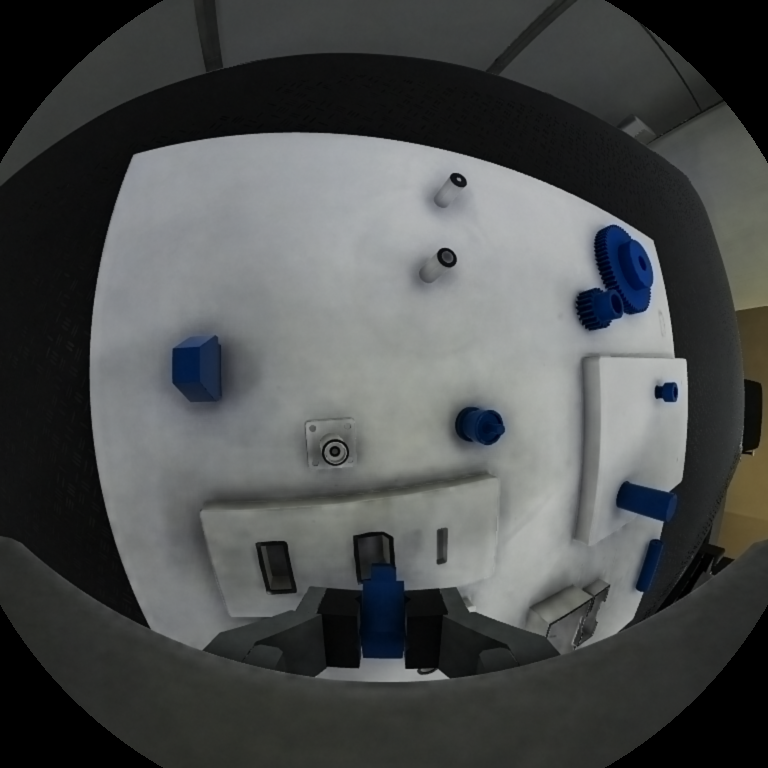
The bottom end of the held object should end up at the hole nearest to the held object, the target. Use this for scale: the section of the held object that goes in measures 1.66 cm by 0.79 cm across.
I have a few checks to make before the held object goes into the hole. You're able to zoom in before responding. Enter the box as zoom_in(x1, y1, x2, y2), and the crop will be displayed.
zoom_in(320, 510, 510, 700)
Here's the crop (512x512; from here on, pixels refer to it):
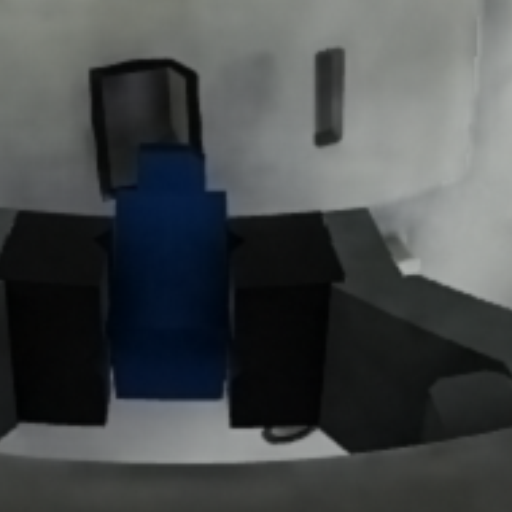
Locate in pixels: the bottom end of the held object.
(172, 183)
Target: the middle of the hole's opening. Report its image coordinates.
(148, 130)
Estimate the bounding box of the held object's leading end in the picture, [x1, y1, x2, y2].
[139, 143, 205, 218]
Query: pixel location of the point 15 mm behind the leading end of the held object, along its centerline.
(170, 281)
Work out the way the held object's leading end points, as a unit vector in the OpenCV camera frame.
[0.01, -0.30, 0.96]
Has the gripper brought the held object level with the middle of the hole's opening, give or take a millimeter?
No
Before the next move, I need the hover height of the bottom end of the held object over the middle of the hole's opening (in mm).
13.2
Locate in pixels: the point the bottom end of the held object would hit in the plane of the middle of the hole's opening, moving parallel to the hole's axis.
(148, 132)
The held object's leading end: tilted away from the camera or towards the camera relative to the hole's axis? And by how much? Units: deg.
13 degrees towards
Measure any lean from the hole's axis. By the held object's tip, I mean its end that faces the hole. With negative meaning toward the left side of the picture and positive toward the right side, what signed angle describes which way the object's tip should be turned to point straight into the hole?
-20°
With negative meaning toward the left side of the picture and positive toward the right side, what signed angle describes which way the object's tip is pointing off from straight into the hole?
+20°
